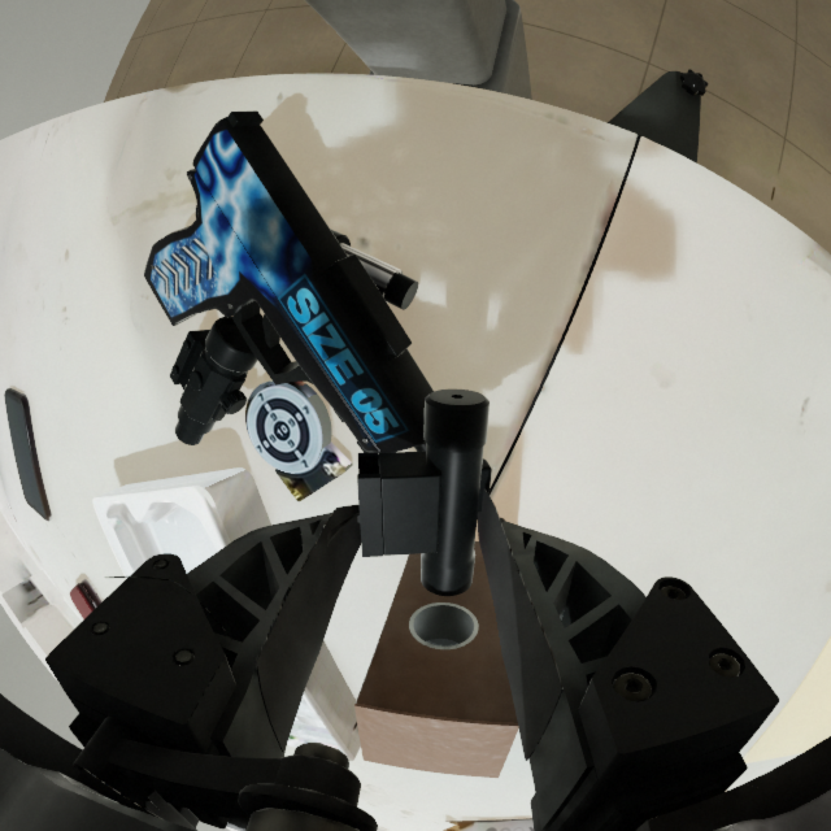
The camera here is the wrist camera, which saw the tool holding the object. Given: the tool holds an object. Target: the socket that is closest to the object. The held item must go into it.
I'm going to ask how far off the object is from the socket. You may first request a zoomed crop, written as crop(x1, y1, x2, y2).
crop(230, 360, 580, 710)
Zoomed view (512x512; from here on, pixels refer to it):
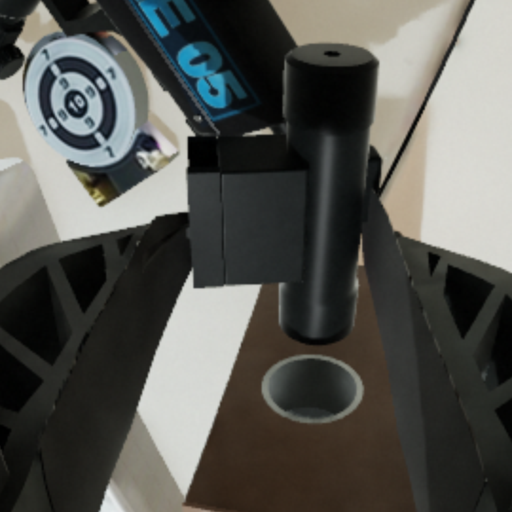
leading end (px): [316, 322]
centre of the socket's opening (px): [312, 387]
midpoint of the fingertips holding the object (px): [282, 212]
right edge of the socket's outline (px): [357, 389]
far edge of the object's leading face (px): [318, 299]
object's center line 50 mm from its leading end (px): [328, 124]
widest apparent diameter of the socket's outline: 89 px
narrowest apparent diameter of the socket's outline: 60 px
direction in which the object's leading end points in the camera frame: [-0.01, 0.94, 0.33]
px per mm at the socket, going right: 4.2
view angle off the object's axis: 48 deg
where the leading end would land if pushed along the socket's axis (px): [312, 375]
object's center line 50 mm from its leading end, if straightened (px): [329, 118]

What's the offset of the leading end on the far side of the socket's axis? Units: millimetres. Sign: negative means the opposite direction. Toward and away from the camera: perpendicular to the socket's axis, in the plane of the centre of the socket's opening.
+4.3

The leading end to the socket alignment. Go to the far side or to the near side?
near side

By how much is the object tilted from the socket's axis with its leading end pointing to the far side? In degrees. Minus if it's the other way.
+4

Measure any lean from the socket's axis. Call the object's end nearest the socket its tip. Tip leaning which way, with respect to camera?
Away from the camera.

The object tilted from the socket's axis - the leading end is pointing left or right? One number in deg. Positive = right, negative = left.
0
